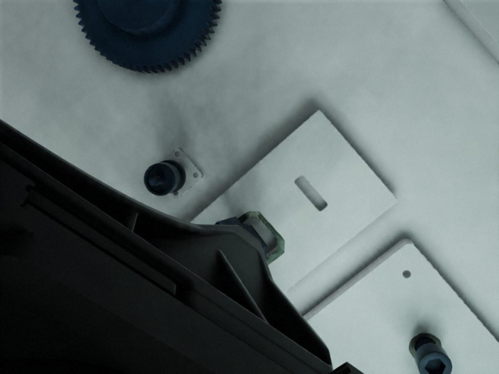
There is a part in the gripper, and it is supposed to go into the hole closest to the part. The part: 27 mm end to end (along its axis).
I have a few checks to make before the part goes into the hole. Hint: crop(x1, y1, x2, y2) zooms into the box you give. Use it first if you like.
crop(210, 190, 310, 290)
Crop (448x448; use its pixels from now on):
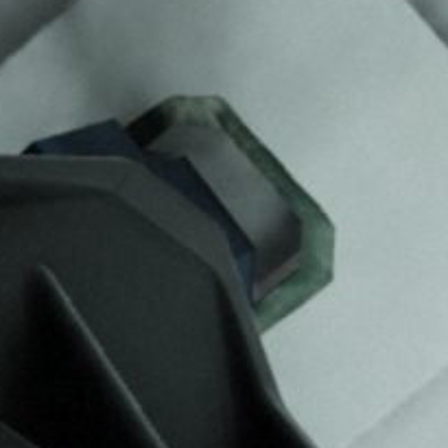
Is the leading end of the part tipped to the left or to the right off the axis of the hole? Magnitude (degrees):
right, 16 degrees
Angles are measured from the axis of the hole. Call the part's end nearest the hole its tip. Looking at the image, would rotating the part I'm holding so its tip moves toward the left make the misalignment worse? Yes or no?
No
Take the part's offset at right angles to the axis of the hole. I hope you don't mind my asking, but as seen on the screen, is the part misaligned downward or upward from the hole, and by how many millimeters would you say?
Downward, 1.3 mm
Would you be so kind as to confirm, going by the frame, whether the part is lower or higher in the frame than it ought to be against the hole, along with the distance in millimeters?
Lower, 1.3 mm
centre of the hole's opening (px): x=223, y=207
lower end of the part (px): x=187, y=229
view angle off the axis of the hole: 14 degrees
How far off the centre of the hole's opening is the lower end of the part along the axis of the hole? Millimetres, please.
Can't tell exactly when looking along the axis: roughly 0 to 20 mm. A look from the side would settle it.
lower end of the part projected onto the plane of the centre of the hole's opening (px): x=193, y=219
